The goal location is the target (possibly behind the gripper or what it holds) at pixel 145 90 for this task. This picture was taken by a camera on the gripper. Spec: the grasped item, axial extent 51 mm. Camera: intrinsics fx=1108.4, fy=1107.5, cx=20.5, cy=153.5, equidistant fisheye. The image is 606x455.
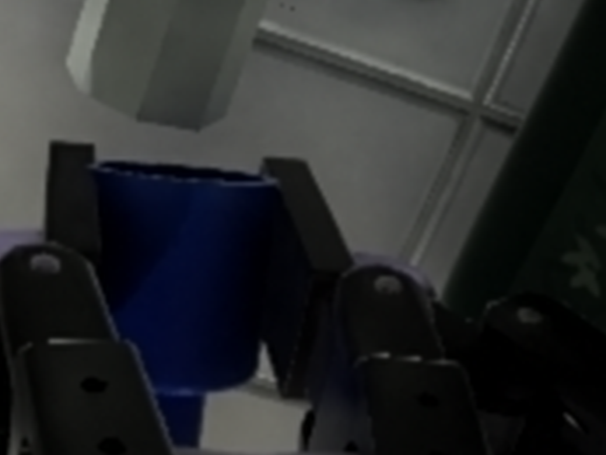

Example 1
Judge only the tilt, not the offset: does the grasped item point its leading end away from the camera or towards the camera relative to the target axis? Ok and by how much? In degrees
20 deg away

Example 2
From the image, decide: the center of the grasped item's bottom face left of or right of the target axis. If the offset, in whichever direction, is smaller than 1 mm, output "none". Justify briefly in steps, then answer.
Leading end at (182, 171), target at (145, 90)
Gap along the axis ≈ 9.8 mm
Pushed straight on, it lands at (203, 115)
Its miss has a component of 63.0 px right
Scale that way ≈ 6.69 px/mm
Offset = 63.0 / 6.69 = 9.4 mm
Final answer: right

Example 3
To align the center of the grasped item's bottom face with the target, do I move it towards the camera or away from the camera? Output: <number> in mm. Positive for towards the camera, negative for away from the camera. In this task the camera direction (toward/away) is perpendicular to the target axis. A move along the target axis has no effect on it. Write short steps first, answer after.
Leading end at (182, 171), target at (145, 90)
Gap along the axis ≈ 9.8 mm
Pushed straight on, it lands at (203, 115)
Its miss has a component of 3.8 px towards the camera
Scale that way ≈ 2.38 px/mm
Offset = 3.8 / 2.38 = 1.6 mm
Final answer: -1.6

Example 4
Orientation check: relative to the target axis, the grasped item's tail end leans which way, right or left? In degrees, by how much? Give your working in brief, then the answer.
Leading end at (182, 171)
30 mm back along its center line: (164, 362)
If it were straight, that would be at (122, 326)
The difference has a component of 49.1 px right
At about 6.22 px/mm, that's 49.1 / 6.22 = 7.9 mm
Its tail end leans asin(7.9 / 30) = 15° that way, so its leading end points left
Final answer: 15 deg right

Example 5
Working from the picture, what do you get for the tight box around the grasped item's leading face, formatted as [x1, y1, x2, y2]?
[84, 160, 279, 183]

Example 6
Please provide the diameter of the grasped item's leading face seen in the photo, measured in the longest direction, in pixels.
196

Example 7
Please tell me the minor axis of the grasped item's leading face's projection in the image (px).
16

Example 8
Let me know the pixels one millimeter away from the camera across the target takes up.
2.4

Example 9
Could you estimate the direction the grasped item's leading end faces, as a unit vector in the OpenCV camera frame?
[0.07, -0.99, -0.07]
